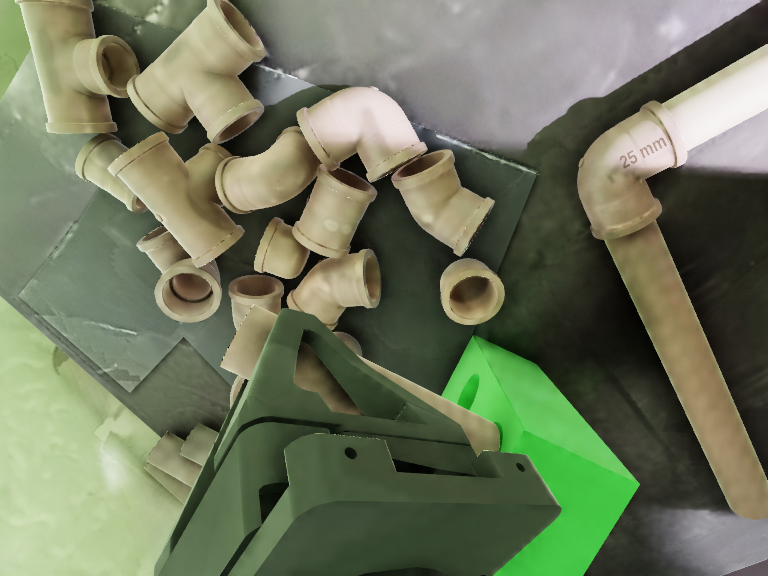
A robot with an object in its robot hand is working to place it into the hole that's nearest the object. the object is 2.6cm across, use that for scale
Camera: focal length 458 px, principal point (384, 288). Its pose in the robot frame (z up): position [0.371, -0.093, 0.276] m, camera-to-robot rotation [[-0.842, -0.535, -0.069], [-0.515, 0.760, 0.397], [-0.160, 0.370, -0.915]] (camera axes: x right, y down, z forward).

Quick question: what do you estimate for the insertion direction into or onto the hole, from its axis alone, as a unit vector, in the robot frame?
[-0.99, -0.14, 0.00]
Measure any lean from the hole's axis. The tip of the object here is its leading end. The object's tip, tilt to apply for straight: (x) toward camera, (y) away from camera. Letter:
x
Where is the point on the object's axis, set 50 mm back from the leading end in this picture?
(375, 401)
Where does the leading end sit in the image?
(481, 452)
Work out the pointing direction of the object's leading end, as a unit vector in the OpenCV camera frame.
[0.87, 0.46, 0.17]
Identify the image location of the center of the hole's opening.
(484, 455)
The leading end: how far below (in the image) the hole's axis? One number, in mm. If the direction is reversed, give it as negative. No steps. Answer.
0
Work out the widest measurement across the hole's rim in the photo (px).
73 px
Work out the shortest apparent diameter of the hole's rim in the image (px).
25 px
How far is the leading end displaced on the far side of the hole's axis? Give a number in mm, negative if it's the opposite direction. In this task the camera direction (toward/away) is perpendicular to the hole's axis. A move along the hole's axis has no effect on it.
-2
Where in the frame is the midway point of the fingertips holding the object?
(283, 339)
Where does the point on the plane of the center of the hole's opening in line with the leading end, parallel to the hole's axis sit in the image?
(486, 454)
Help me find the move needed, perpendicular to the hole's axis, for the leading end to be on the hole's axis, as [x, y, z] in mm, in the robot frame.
[-0.2, 1.3, -1.0]
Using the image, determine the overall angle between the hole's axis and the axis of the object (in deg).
9.4°
